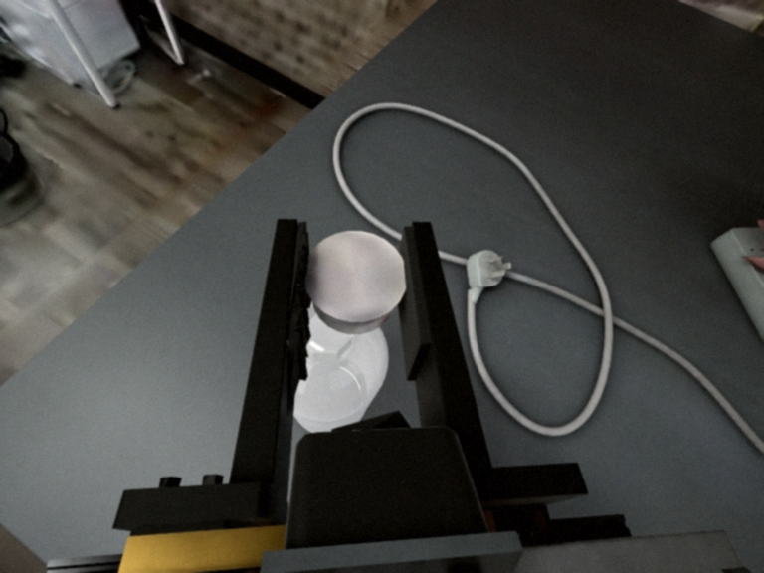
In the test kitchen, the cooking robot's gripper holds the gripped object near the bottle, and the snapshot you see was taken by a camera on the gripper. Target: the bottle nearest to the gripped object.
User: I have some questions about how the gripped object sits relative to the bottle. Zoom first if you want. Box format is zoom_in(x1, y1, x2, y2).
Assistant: zoom_in(280, 210, 440, 370)
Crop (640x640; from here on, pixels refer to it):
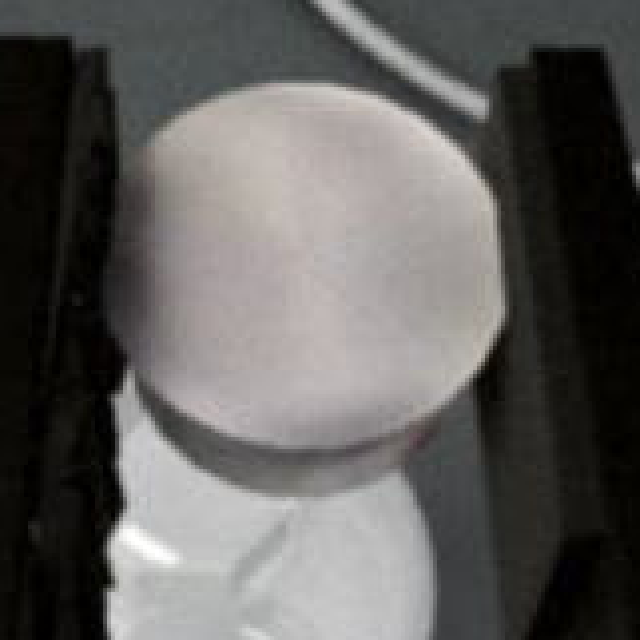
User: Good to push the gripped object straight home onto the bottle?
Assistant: Not yet. Move the gripped object 11 mm left and 1 mm to the near side. Then guide it straight on.
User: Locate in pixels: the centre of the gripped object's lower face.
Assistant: (298, 338)
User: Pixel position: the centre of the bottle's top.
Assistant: (183, 463)
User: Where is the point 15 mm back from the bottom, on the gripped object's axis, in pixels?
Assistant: (305, 263)
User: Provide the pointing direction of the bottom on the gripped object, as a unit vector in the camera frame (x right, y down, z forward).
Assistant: [-0.11, 0.44, 0.89]
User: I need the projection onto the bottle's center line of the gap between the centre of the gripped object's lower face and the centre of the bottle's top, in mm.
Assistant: 32 mm
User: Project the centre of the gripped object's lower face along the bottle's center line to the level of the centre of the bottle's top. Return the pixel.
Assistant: (285, 454)
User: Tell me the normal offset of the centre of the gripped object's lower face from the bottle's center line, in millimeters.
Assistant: 11 mm
